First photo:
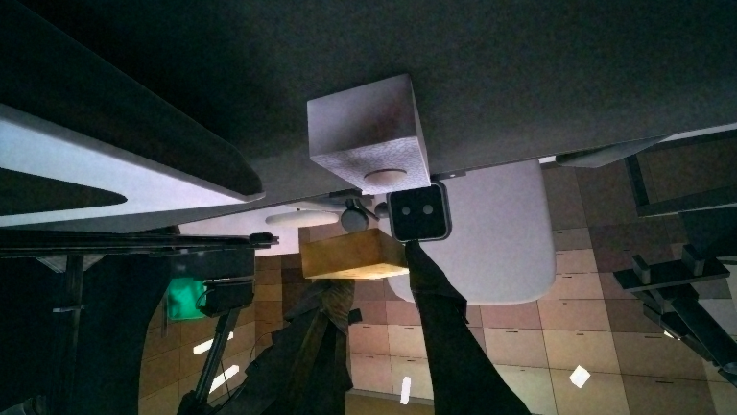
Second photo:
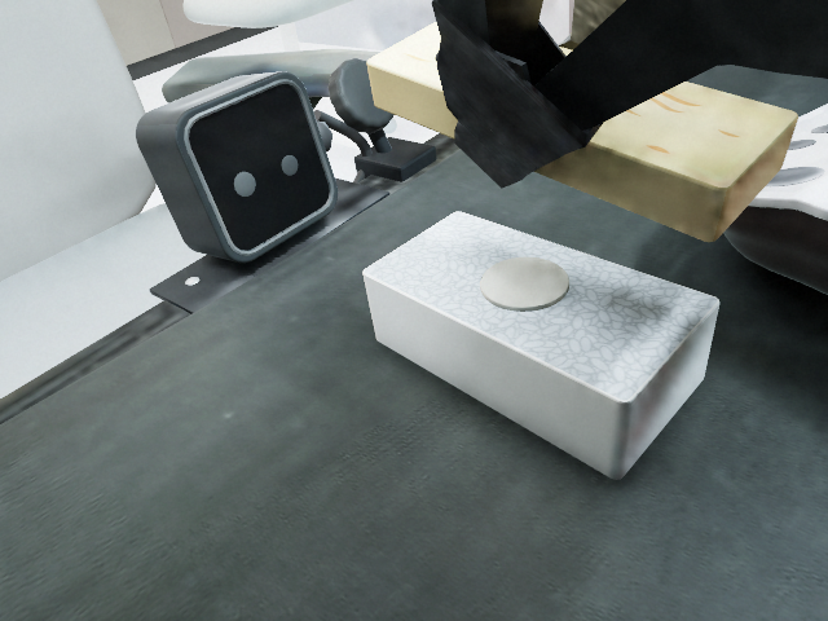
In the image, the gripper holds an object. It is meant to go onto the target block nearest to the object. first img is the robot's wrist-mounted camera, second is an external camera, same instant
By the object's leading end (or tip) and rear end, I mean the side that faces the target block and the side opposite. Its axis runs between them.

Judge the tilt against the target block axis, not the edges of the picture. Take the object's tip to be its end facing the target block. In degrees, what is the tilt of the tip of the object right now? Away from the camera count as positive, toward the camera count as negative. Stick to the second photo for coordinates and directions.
+9.2°
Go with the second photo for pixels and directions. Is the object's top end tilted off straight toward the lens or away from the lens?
Toward the lens, 9.2 degrees.
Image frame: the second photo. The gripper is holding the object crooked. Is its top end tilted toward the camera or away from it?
toward
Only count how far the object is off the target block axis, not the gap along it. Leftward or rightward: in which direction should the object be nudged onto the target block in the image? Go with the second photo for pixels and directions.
Leftward
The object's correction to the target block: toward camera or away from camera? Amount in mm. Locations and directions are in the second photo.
Toward camera, 5.5 mm.
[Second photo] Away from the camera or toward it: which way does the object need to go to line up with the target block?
toward
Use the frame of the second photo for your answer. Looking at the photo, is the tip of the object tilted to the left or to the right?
To the left.
